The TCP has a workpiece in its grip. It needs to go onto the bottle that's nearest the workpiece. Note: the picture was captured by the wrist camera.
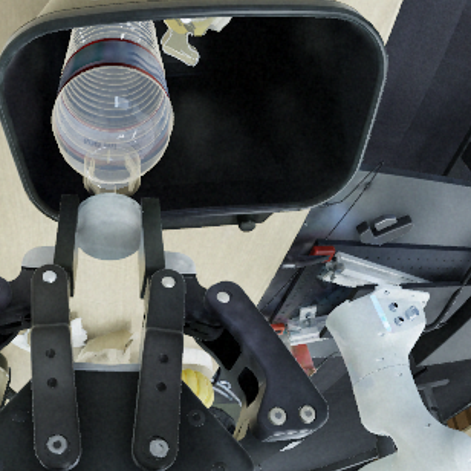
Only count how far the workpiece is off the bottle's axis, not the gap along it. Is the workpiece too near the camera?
No
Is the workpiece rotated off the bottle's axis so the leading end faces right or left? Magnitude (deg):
0°
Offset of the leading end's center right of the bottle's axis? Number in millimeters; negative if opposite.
-0.9
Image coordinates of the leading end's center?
(109, 218)
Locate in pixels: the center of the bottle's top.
(112, 181)
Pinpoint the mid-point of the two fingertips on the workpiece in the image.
(110, 212)
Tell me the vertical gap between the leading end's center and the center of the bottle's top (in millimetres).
19.3
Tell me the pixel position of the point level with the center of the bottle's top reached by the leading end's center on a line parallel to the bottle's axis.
(110, 187)
